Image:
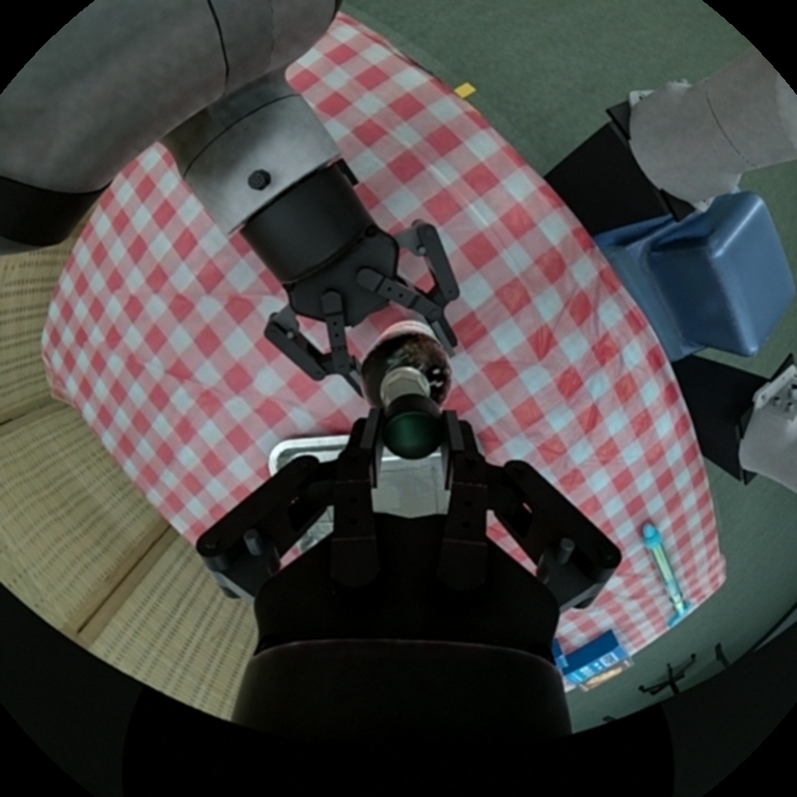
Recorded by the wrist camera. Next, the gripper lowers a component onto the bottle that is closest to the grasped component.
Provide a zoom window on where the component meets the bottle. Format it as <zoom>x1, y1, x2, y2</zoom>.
<zoom>350, 350, 460, 460</zoom>
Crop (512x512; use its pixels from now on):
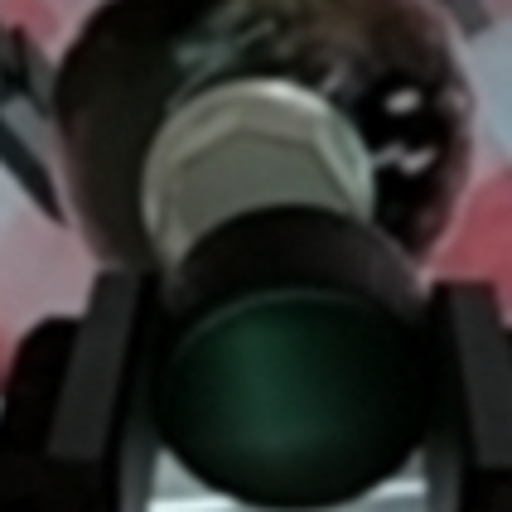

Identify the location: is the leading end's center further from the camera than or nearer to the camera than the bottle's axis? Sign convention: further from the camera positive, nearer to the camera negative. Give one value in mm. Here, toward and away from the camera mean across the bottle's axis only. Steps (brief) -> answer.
Leading end at (294, 321), bottle at (255, 228)
Gap along the axis ≈ 10.5 mm
Pushed straight on, it lands at (294, 291)
Its miss has a component of 61.1 px further from the camera
Scale that way ≈ 8.19 px/mm
Offset = 61.1 / 8.19 = 7.5 mm
Final answer: 7.5

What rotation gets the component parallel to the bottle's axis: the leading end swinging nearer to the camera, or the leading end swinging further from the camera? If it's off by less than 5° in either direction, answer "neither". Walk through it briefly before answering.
If it were straight, the component would be seen about 20° from end-on
It's seen about 31° from end-on
Its back end leans 31 - 20 = 11° further from the camera, so its leading end points nearer to the camera
Final answer: further
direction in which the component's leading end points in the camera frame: [0.05, -0.46, 0.89]
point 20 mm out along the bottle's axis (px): (251, 282)
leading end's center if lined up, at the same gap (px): (253, 255)
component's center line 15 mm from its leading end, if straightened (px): (294, 370)
